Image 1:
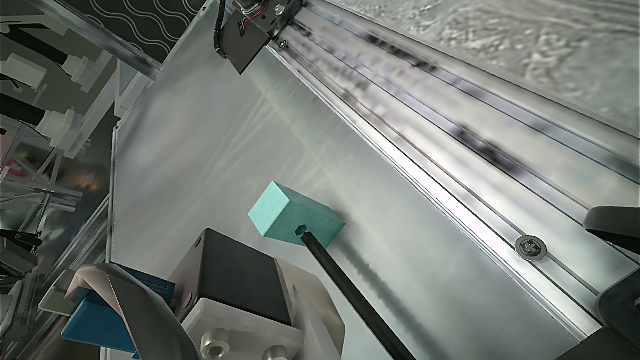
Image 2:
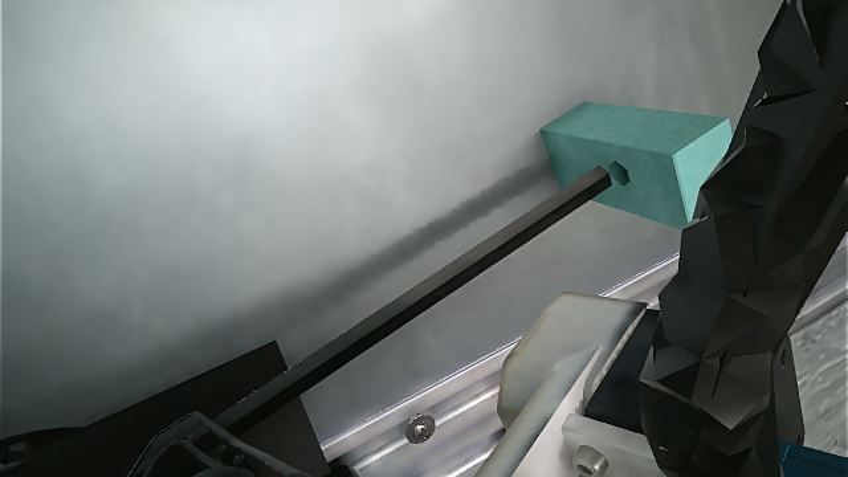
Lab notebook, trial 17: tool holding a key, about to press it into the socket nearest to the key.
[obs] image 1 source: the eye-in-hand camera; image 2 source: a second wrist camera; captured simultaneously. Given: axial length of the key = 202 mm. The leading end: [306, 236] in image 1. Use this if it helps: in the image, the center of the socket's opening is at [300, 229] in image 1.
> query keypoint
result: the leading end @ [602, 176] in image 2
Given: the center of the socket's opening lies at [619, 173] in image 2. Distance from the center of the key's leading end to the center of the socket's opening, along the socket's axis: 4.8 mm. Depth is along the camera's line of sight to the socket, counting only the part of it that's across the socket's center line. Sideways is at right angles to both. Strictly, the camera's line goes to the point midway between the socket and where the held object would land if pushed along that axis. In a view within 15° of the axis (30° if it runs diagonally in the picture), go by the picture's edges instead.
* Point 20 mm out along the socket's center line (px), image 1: [317, 250]
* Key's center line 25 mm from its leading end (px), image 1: [327, 263]
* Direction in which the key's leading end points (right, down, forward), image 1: [-0.55, -0.50, 0.67]
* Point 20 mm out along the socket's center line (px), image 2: [573, 204]
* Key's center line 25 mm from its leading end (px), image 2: [544, 215]
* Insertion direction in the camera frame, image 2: [0.82, -0.52, 0.24]
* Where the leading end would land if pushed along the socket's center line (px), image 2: [613, 169]
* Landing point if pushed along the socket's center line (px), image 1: [302, 231]

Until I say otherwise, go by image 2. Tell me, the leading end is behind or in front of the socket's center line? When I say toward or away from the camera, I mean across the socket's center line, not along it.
Behind

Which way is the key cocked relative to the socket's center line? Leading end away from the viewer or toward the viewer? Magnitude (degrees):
0°

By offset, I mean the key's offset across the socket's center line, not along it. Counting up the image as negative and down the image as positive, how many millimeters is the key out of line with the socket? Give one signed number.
-2.2 mm

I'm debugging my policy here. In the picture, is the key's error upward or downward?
Upward
